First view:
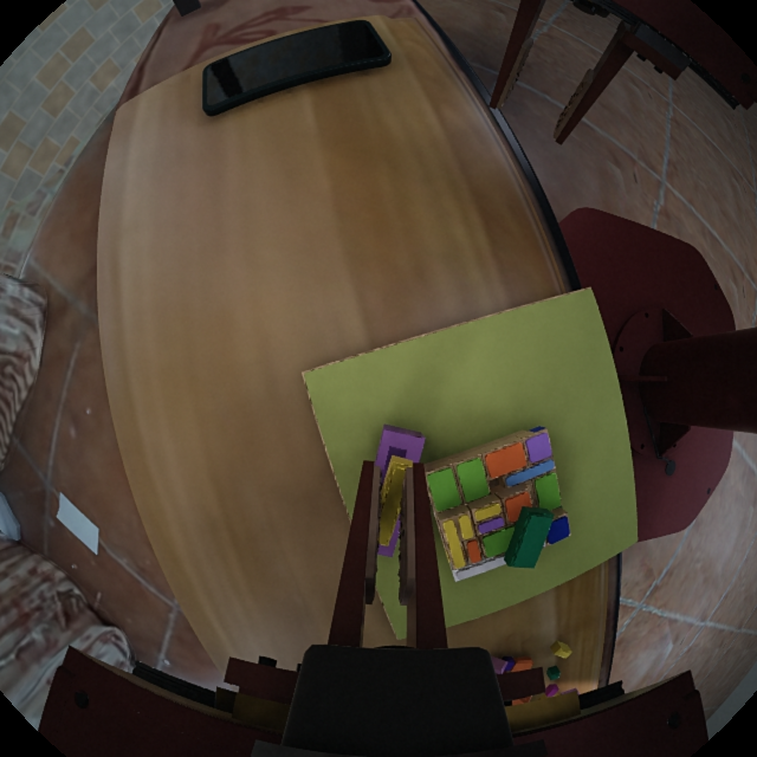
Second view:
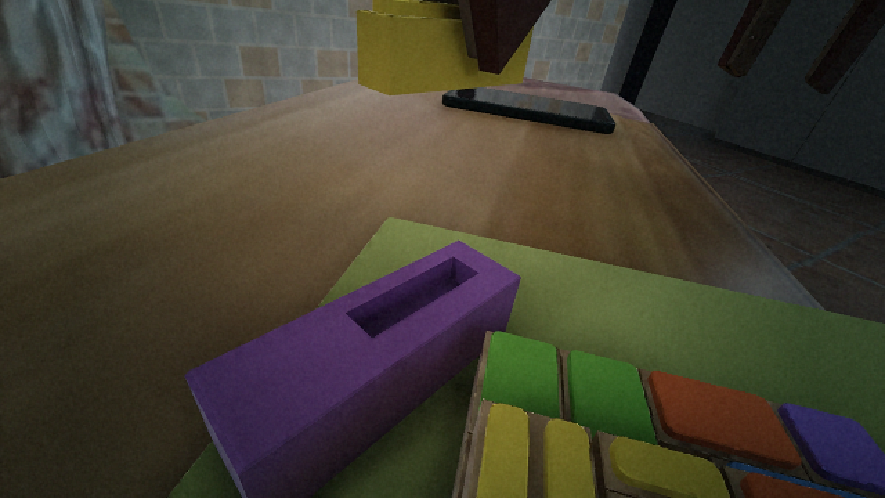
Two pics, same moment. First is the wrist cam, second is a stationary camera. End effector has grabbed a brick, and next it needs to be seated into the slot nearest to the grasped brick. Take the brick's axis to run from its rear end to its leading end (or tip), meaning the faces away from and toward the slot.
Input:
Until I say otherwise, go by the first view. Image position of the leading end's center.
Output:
x=390, y=496

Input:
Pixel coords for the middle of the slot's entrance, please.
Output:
x=390, y=479

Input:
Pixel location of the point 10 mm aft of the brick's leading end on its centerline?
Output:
x=390, y=506

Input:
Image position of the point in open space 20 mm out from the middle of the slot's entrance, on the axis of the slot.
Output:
x=391, y=491

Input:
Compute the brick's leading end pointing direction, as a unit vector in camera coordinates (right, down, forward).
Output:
[0.02, 0.00, 1.00]

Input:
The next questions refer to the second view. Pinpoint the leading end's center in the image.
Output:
x=450, y=83

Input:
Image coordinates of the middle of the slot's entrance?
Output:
x=419, y=291

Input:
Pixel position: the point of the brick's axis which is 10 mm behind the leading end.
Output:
x=456, y=15

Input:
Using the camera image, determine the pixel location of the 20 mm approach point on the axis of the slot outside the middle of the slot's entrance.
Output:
x=426, y=212

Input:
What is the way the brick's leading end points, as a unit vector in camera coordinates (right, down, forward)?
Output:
[-0.10, 0.82, 0.56]

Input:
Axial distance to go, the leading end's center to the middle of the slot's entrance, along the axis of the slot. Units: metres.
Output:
0.0429 m

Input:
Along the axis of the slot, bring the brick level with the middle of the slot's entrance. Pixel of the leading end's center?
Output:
x=428, y=278

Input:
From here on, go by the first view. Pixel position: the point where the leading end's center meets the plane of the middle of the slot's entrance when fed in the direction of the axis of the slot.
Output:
x=388, y=469

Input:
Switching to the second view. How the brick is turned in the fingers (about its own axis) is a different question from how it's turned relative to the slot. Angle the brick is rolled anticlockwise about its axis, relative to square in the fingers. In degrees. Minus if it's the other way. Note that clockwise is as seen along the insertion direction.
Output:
-13

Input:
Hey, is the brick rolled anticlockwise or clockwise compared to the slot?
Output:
clockwise

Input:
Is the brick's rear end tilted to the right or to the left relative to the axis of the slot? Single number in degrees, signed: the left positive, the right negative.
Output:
1

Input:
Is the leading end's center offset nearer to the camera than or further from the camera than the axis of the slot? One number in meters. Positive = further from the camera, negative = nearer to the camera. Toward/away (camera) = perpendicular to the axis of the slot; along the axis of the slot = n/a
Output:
0.0050

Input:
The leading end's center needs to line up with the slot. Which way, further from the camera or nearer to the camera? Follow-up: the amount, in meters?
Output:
nearer, 0.0050 m

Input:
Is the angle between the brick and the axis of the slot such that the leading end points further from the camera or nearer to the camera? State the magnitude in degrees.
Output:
further, 1 degree
